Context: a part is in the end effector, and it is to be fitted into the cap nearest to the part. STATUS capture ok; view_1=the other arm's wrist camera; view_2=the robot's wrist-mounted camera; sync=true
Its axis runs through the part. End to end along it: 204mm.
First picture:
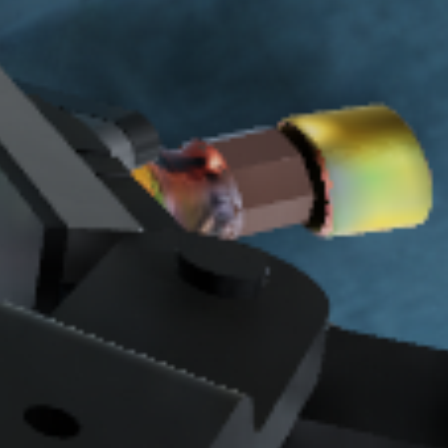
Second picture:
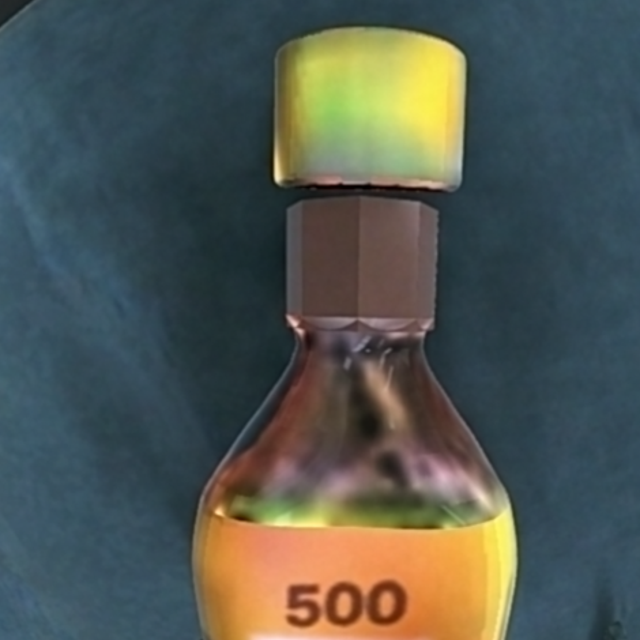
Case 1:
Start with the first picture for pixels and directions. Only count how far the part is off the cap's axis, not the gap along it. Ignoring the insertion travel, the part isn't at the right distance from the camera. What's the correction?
Bring it closer to the camera.
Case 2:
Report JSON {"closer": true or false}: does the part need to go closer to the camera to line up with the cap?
{"closer": true}
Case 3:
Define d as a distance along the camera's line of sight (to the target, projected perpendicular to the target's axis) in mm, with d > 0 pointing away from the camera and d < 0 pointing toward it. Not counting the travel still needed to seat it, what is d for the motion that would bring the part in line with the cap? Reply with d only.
-1.1
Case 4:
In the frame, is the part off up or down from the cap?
up
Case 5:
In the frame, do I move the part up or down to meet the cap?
down
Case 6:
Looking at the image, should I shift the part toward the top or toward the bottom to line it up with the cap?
Shift it toward the bottom of the image.
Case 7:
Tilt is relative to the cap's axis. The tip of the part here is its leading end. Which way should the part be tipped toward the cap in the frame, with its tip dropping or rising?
dropping
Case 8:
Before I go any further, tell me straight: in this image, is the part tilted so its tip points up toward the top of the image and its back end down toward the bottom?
Yes
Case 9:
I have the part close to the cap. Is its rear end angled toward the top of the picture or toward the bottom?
Bottom
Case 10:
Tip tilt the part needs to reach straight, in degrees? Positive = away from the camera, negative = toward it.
-7°
